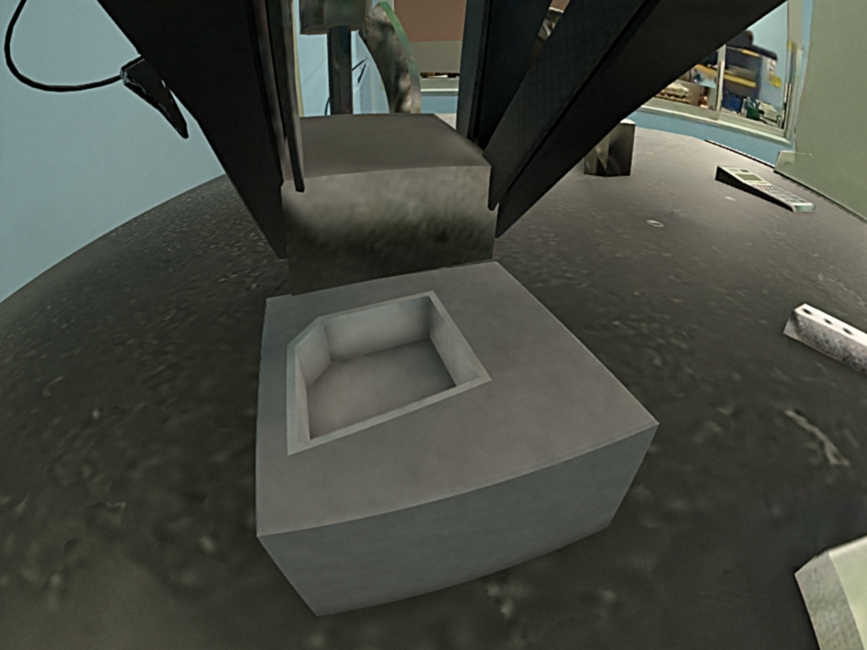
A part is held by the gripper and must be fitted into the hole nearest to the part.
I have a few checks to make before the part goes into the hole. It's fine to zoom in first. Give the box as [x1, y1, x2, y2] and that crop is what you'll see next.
[210, 10, 710, 510]
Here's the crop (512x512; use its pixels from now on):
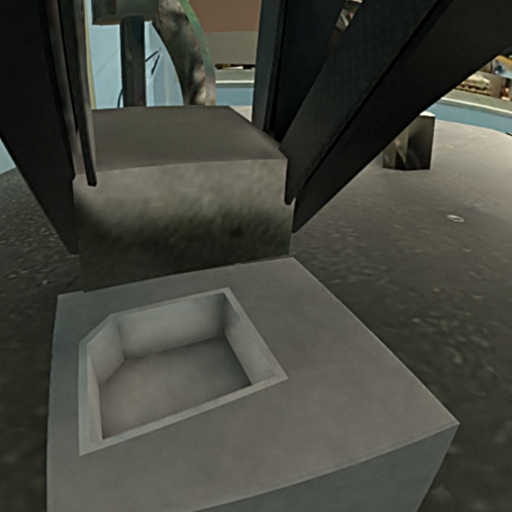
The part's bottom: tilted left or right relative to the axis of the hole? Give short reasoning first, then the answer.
Bottom at [175, 232]
20 mm back along its center line: [176, 121]
If it were straight, that would be at [167, 121]
The difference has a component of 9.3 px right
At about 6.06 px/mm, that's 9.3 / 6.06 = 1.5 mm
Its upper end leans asin(1.5 / 20) = 4° that way, so its bottom points left
Final answer: Left
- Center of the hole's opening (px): [170, 352]
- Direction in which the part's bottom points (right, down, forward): [-0.05, 0.84, 0.53]
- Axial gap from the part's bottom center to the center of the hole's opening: 25.9 mm
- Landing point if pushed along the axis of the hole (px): [185, 349]
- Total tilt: 4°
